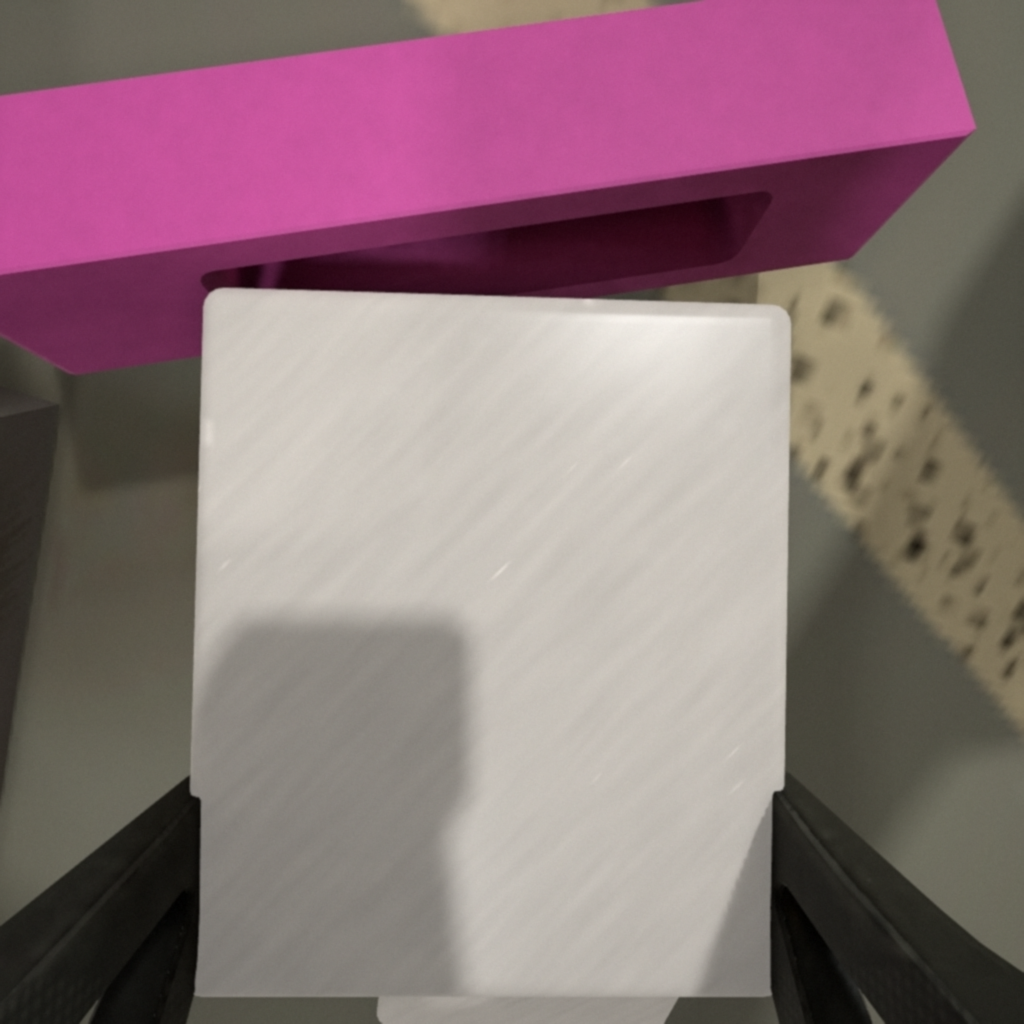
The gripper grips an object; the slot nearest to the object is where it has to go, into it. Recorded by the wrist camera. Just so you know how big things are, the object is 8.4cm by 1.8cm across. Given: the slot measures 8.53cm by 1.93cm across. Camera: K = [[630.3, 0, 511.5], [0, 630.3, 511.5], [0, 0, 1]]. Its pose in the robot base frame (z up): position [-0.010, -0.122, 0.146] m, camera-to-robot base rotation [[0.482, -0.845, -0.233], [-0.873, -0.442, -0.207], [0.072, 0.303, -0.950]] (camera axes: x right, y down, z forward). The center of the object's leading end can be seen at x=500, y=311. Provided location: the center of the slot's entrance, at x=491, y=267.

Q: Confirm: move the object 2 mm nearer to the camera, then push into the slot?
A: Not yet. That move goes the wrong way. Swing the object's tail end 11 degrees to the right and 8 degrees nearer to the camera, pivoting on its leading end. Move the object 2 mm further from the camera. Then push it straight in.

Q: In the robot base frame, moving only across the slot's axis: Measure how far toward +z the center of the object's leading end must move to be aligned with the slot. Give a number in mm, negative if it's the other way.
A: -2

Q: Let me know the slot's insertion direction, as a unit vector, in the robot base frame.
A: [0.71, 0.54, -0.46]

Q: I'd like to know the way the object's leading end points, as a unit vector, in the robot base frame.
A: [0.85, 0.42, -0.31]

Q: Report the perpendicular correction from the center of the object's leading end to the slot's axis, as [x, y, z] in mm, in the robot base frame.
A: [-0.7, -0.4, -1.5]
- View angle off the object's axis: 72 degrees
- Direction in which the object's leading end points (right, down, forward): [0.02, -1.00, 0.01]
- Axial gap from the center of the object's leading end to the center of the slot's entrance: 8 mm
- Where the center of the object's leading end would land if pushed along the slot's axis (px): x=492, y=261
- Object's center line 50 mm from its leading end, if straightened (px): x=556, y=639
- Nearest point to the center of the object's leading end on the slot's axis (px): x=500, y=316
